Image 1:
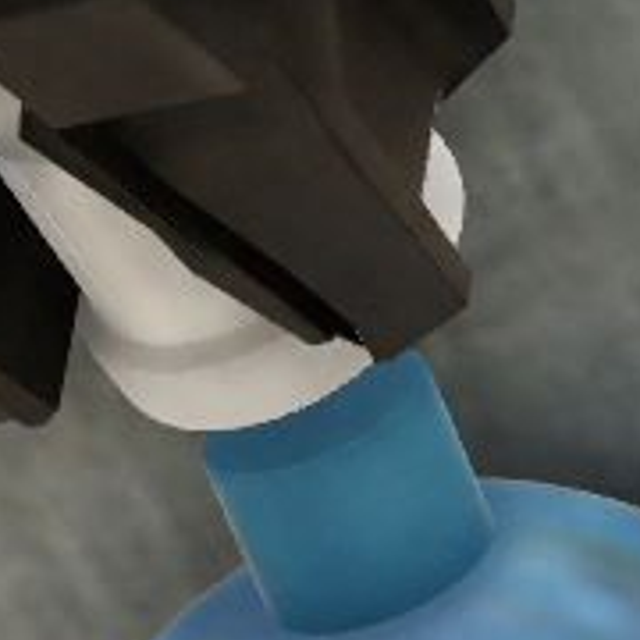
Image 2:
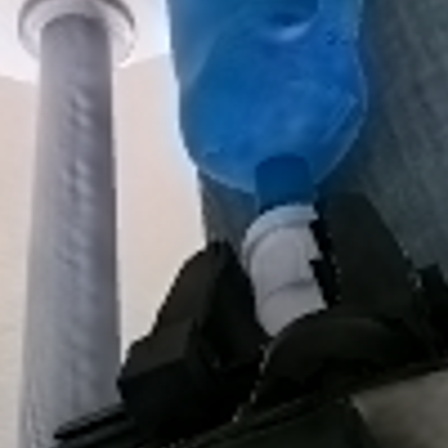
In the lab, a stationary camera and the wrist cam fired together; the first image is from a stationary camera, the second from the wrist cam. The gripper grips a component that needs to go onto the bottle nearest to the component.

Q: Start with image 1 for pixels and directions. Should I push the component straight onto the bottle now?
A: No. Swing the component's tail end 12 degrees to the right and 14 degrees further from the camera, pivoting on its leading end. Shift the component 2 mm to the left and 2 mm nearer to the camera. Then guide it straight on.
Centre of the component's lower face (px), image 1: (291, 276)
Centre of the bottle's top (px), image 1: (311, 405)
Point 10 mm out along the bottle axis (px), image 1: (253, 271)
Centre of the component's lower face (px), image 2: (295, 244)
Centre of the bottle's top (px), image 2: (289, 212)
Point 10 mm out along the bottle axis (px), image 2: (296, 246)
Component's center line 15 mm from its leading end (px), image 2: (300, 287)
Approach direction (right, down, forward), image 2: [-0.16, -0.78, 0.61]
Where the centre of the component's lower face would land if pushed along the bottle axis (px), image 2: (290, 217)
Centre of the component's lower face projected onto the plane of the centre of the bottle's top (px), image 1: (336, 383)
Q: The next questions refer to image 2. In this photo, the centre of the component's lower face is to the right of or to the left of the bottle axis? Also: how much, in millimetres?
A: 0 mm
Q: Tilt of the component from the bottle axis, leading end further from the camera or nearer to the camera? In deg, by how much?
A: 18 degrees further
